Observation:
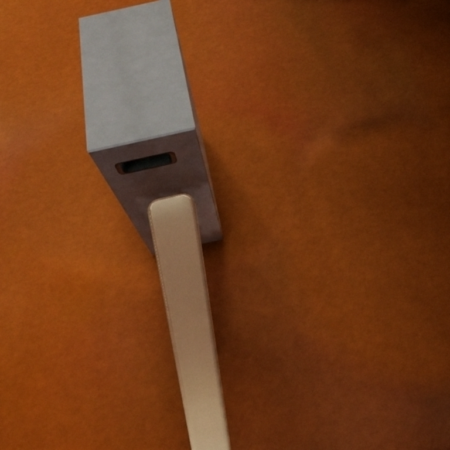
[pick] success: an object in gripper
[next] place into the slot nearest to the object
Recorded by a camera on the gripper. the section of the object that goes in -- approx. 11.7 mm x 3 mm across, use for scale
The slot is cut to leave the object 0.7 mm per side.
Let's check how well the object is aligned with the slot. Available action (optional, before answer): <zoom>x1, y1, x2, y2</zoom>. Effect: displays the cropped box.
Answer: <zoom>30, 100, 270, 340</zoom>
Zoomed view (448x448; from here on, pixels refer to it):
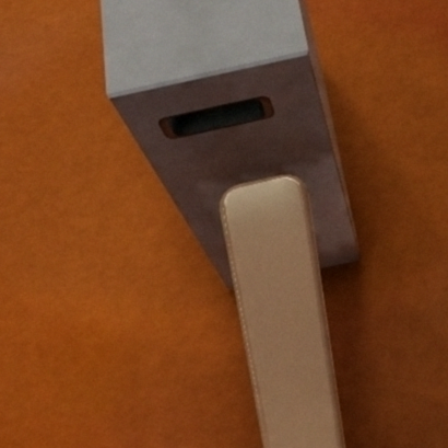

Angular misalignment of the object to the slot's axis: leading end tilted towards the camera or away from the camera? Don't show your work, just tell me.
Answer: away

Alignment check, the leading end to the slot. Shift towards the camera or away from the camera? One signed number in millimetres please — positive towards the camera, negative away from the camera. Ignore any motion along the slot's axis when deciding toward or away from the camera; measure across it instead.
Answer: 0.2
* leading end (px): [261, 183]
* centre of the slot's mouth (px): [217, 118]
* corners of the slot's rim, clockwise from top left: [165, 119], [260, 98], [267, 116], [175, 137]
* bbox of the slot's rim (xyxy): [165, 98, 267, 137]
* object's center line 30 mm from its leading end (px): [296, 394]
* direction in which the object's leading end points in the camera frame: [-0.19, -0.84, 0.50]
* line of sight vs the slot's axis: 54 degrees
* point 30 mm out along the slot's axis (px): [243, 316]
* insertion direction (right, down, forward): [-0.18, -0.87, 0.46]

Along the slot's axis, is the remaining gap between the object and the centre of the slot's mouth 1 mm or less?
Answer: no
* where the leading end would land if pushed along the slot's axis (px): [250, 114]
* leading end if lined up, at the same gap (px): [226, 187]
